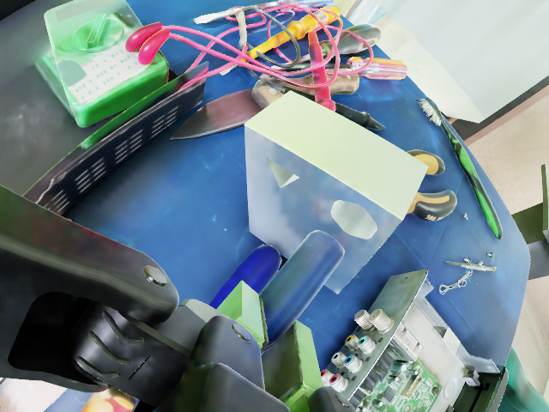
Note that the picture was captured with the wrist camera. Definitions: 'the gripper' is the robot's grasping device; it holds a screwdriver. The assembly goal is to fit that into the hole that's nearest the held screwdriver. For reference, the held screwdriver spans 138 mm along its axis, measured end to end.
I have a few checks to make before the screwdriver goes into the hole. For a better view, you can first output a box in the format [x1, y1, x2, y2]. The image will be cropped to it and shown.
[210, 180, 400, 370]
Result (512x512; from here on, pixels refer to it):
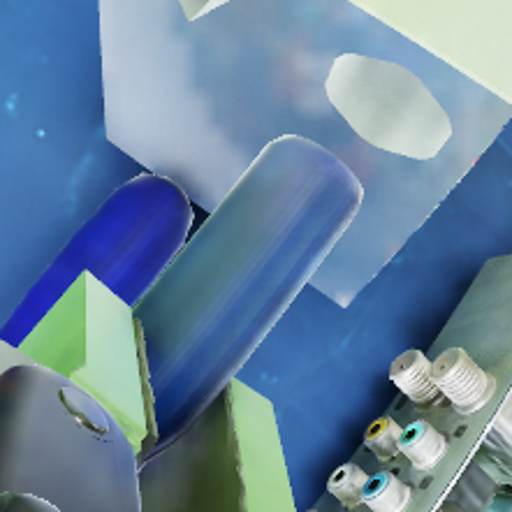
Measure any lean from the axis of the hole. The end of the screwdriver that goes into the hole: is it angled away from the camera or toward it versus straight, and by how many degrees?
Toward the camera, 8°
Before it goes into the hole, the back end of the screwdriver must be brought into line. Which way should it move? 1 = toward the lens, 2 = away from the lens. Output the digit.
1
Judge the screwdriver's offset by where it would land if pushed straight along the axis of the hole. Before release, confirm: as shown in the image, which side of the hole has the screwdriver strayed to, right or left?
Left
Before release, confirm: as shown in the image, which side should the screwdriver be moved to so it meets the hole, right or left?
Right
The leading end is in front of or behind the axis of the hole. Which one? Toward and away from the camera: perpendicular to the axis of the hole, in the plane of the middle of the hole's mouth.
Behind
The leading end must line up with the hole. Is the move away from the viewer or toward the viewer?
Toward
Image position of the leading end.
[324, 163]
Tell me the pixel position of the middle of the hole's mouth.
[386, 108]
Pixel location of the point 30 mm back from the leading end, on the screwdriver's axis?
[186, 340]
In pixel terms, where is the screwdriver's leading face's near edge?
[335, 147]
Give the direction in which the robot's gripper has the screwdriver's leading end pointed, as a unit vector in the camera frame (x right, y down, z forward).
[0.63, -0.71, 0.33]
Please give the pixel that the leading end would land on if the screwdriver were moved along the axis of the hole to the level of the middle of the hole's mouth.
[360, 113]
